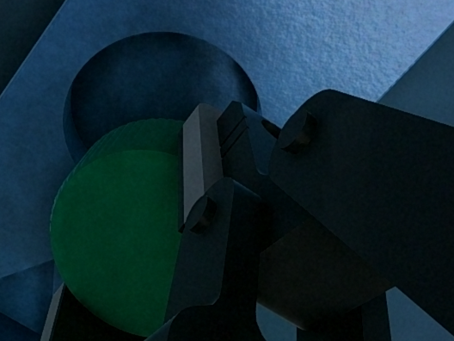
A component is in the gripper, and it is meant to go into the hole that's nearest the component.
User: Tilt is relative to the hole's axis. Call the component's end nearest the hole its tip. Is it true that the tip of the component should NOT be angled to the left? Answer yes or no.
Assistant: no
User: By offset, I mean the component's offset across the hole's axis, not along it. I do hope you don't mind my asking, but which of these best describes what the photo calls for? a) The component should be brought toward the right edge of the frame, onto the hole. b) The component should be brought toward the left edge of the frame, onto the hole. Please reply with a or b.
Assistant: b
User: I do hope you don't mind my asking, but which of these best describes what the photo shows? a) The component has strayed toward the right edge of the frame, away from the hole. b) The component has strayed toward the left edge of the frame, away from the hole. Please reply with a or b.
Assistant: a
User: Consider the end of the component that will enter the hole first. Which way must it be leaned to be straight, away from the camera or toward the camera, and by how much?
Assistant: Toward the camera, 7°
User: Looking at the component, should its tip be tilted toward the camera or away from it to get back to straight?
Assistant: toward
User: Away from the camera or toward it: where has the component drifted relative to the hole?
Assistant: Away from it
